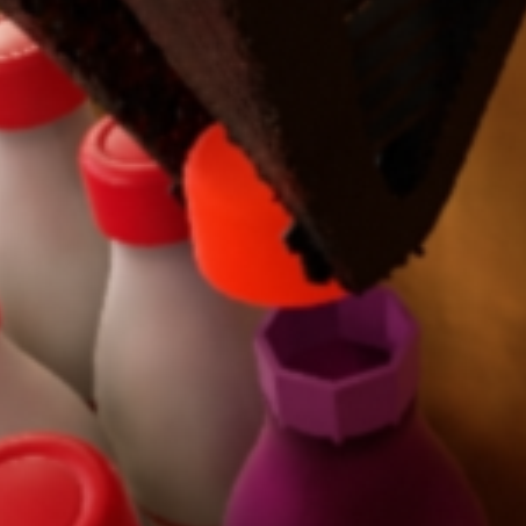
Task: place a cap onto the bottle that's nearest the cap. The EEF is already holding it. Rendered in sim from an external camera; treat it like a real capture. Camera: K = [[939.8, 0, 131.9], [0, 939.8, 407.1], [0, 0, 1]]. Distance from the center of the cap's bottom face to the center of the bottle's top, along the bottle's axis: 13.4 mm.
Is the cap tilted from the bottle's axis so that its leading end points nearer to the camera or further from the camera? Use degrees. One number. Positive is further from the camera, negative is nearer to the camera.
0

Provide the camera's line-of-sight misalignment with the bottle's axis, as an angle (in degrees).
47

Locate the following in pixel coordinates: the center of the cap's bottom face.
(297, 238)

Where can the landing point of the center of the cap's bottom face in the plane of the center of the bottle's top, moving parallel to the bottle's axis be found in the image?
(304, 305)

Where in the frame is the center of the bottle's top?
(334, 330)

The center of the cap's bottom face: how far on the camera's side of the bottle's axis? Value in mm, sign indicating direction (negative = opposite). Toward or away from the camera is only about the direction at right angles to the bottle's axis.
-6.3

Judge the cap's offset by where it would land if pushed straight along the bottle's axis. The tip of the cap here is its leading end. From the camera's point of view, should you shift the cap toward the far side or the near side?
The near side

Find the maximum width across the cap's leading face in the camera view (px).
208

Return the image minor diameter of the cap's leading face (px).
126

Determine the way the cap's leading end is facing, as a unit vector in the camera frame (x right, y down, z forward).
[0.20, 0.67, 0.71]
